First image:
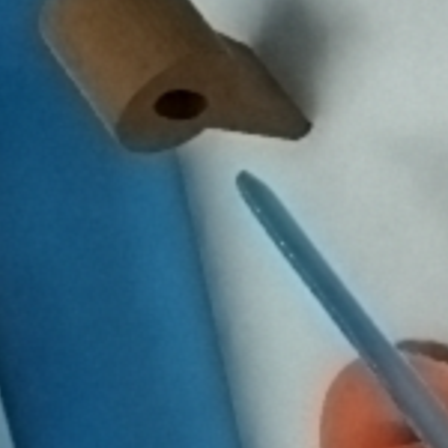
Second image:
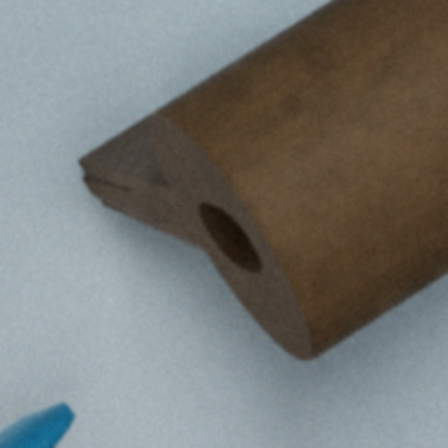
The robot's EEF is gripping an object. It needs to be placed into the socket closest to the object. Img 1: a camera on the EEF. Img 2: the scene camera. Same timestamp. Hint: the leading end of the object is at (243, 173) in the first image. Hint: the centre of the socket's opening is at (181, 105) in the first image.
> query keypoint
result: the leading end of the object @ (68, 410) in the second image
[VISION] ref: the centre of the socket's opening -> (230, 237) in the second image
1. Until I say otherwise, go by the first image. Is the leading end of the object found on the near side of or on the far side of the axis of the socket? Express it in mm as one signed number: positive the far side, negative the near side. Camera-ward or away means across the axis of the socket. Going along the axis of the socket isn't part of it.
-8.2
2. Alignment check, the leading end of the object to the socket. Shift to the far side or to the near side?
Far side
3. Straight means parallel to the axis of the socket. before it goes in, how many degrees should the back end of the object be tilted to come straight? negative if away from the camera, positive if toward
-5°
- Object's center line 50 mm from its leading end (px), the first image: (381, 357)
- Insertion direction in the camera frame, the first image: [-0.61, -0.74, 0.27]
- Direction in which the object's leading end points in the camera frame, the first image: [-0.60, -0.72, 0.35]
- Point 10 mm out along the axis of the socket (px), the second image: (154, 285)
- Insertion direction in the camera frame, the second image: [0.83, -0.52, 0.22]
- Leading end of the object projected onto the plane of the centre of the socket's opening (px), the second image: (269, 281)
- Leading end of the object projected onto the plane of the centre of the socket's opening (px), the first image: (175, 85)
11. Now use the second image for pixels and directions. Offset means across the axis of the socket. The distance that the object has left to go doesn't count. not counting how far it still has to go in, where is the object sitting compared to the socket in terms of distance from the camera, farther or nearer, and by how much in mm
nearer, 5.5 mm
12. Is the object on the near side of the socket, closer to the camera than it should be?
Yes
